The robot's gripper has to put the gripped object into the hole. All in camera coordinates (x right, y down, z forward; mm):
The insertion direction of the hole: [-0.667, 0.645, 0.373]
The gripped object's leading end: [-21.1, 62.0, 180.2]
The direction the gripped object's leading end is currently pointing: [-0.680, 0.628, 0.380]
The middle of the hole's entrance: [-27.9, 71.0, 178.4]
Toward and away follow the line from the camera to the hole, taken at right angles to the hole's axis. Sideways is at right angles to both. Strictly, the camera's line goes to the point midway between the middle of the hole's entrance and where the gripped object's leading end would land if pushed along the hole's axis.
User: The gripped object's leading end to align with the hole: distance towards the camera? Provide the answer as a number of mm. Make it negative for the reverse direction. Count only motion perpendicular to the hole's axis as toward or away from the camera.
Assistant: 5.4

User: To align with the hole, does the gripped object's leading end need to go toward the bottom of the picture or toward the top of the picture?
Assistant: down

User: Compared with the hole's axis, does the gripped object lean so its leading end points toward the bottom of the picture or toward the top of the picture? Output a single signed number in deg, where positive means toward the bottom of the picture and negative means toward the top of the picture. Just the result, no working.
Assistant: -1.3
